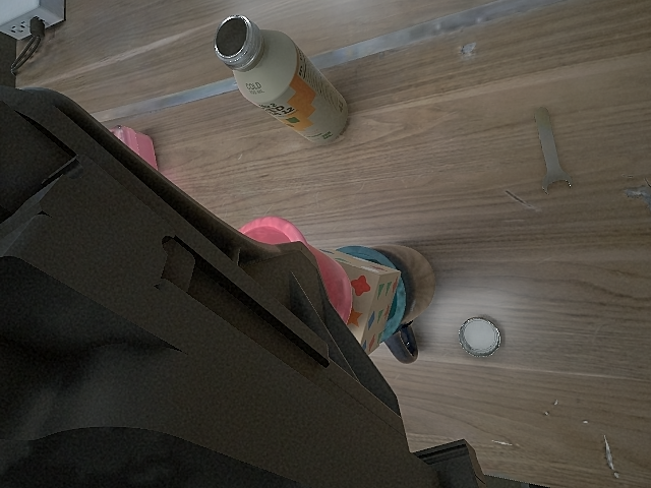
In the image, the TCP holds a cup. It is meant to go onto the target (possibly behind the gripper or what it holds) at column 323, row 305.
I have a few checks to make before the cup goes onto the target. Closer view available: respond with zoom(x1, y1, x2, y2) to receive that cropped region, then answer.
zoom(160, 210, 420, 470)
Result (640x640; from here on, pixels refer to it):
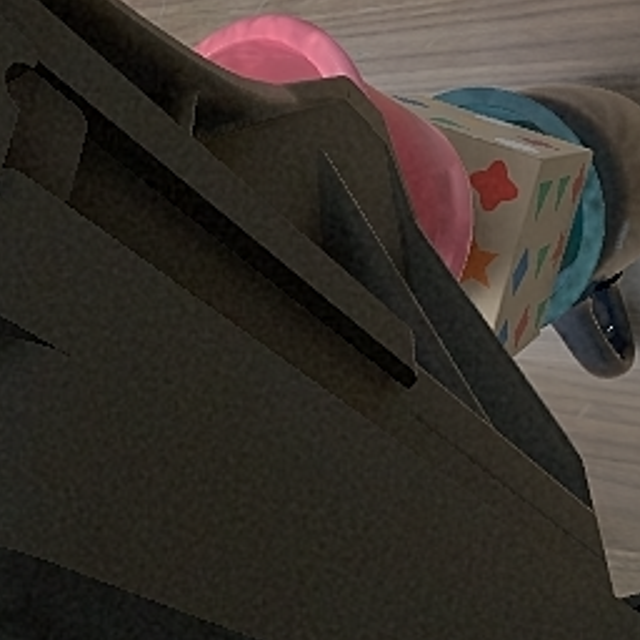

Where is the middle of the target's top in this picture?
[401, 234]

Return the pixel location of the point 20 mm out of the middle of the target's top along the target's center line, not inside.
[365, 245]

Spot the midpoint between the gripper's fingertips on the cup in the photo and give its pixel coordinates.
[337, 106]

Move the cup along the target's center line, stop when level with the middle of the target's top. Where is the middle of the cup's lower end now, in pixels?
[404, 220]

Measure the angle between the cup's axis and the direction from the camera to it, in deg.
40.7

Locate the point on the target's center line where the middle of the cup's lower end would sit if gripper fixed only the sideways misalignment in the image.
[374, 242]

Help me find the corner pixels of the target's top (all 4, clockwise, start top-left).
[332, 88], [544, 158], [476, 393], [275, 302]

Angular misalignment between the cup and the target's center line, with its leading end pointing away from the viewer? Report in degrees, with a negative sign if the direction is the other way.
-10.6

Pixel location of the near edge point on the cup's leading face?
[473, 192]

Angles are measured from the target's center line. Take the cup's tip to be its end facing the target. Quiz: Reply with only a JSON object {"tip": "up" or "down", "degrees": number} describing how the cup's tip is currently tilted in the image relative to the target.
{"tip": "down", "degrees": 18.2}

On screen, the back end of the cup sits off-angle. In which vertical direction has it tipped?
Up

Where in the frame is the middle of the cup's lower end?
[378, 227]

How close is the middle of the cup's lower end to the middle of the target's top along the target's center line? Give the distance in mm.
15.0 mm

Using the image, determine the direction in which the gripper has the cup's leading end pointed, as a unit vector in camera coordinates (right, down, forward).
[0.61, 0.27, 0.74]

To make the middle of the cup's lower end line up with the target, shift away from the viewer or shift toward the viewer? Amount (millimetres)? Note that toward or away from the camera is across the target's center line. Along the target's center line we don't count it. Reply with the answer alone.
1.9 mm away
